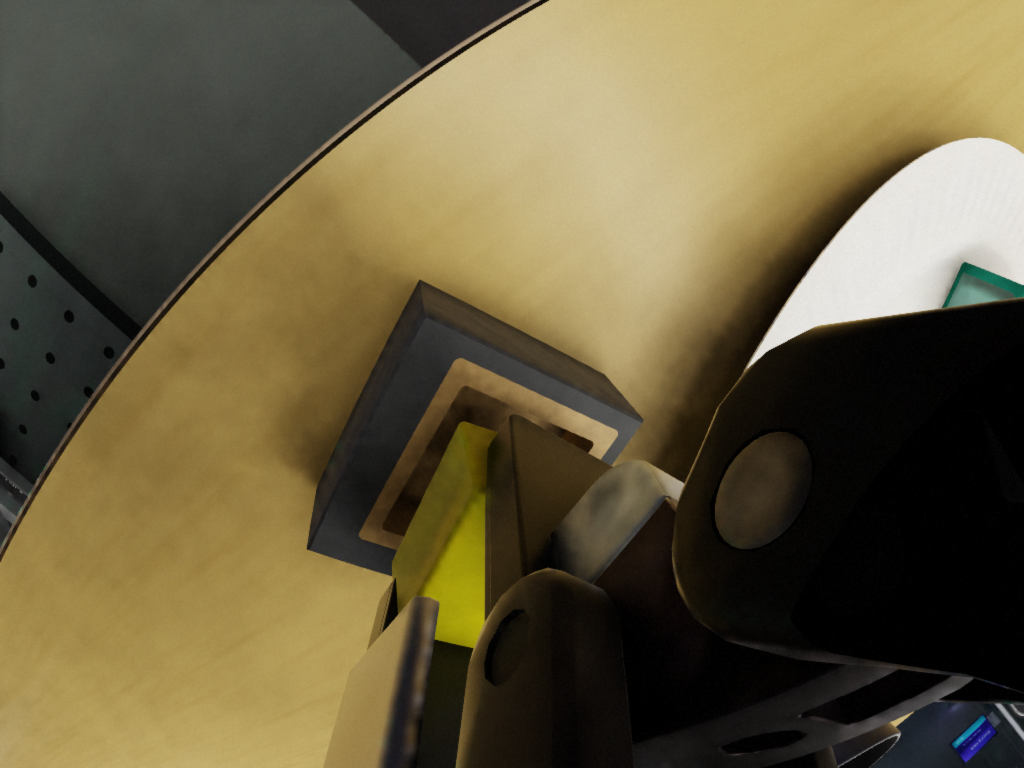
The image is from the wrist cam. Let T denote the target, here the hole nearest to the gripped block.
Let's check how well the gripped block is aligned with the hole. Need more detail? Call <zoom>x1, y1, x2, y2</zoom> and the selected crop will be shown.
<zoom>300, 310, 640, 650</zoom>
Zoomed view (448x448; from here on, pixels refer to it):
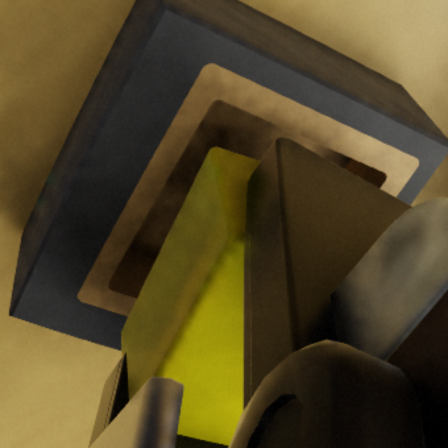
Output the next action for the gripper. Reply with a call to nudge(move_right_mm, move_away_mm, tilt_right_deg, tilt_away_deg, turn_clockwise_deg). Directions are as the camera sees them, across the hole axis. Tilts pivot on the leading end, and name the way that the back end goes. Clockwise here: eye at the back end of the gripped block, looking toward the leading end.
nudge(0.1, -2.0, 0, 0, 5)
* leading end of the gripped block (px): [254, 271]
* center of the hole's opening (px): [245, 234]
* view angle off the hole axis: 38.4°
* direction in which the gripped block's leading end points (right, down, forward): [-0.20, -0.43, 0.88]
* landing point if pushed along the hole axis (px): [247, 246]
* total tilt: 0.3°
